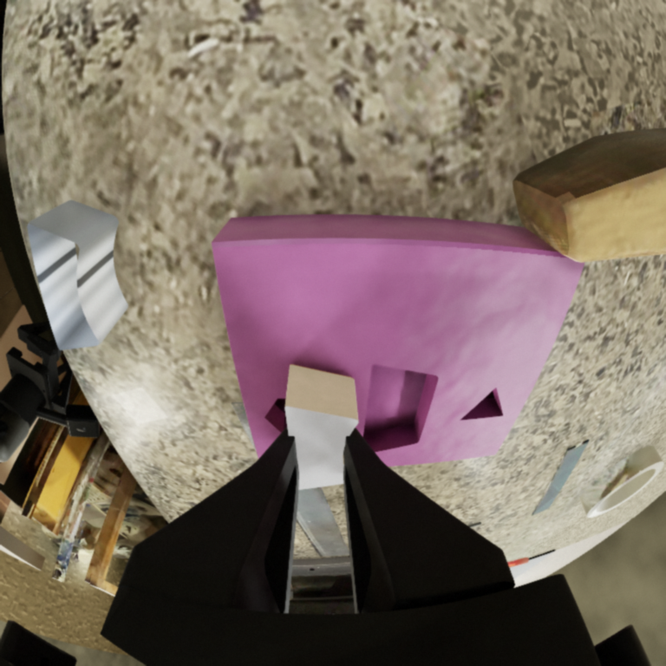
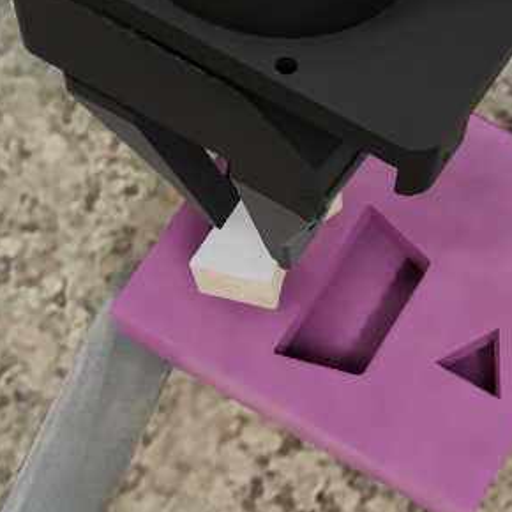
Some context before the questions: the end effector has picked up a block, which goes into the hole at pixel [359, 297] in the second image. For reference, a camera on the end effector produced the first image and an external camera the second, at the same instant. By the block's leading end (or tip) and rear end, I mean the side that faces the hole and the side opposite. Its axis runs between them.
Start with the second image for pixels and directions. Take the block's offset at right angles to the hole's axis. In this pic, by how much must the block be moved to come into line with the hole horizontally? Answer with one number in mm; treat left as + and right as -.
-21.3 mm
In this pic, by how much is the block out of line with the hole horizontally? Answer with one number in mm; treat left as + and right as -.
+21.3 mm
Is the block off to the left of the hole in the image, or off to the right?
It's off to the left.
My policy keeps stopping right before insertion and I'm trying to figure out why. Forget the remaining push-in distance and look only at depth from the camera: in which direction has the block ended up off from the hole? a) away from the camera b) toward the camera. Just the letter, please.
a
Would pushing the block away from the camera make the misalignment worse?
Yes
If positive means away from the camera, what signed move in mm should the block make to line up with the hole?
-18.1 mm
